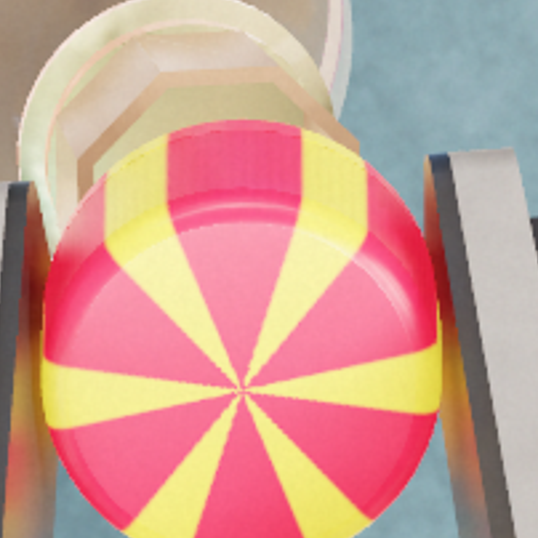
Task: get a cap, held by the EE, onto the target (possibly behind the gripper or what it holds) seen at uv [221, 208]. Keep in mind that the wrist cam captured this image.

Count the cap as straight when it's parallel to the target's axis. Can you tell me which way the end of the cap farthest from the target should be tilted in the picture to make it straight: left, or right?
Right

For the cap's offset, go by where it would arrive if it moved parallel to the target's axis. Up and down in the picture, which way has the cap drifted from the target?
Down

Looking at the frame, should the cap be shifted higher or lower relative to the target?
Higher

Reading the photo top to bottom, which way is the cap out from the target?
Toward the bottom
